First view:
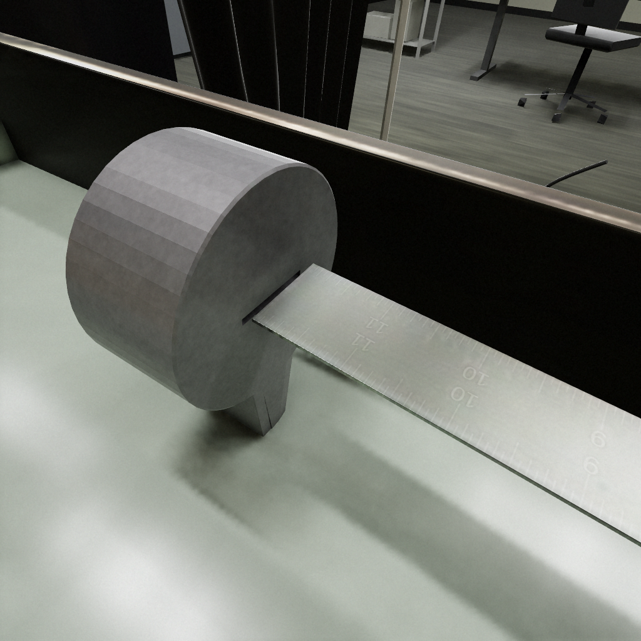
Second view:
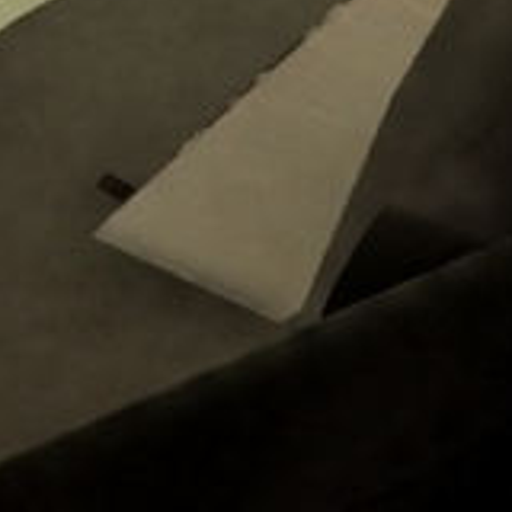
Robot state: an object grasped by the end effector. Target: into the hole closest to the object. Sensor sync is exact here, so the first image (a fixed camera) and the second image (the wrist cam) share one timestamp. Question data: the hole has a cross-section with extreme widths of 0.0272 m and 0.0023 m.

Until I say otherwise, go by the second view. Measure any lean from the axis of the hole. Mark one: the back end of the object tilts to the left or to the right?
right
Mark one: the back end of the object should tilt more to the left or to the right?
left
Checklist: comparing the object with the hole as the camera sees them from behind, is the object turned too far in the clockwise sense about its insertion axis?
No
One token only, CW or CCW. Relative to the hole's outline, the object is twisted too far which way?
CCW
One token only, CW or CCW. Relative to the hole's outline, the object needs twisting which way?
CW
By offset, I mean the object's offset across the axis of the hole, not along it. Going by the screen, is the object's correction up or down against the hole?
The correction is up on the screen.
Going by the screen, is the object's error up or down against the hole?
The error is down on the screen.
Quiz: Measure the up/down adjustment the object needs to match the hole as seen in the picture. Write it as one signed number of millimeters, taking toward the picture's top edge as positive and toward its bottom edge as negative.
+6.6 mm
